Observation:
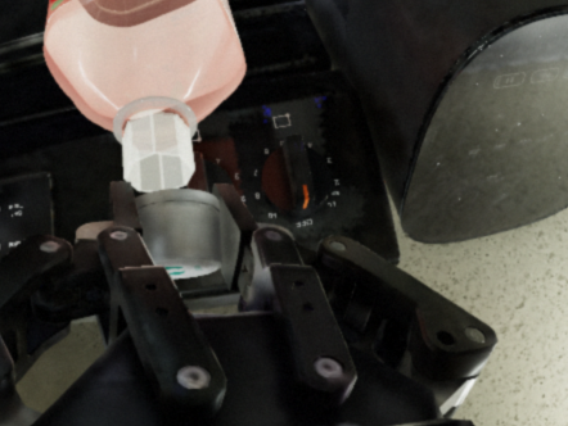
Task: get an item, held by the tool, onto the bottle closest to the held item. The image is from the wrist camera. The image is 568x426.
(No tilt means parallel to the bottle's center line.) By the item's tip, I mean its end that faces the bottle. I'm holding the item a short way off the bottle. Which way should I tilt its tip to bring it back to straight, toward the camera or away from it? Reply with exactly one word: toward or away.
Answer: away

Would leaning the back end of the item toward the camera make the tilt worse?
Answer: No

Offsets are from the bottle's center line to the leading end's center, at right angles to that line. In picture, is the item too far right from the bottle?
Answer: Yes

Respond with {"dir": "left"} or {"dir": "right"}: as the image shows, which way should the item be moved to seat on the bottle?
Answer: {"dir": "left"}

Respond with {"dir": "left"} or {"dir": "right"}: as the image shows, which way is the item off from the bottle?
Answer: {"dir": "right"}

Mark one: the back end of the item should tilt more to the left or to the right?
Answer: right
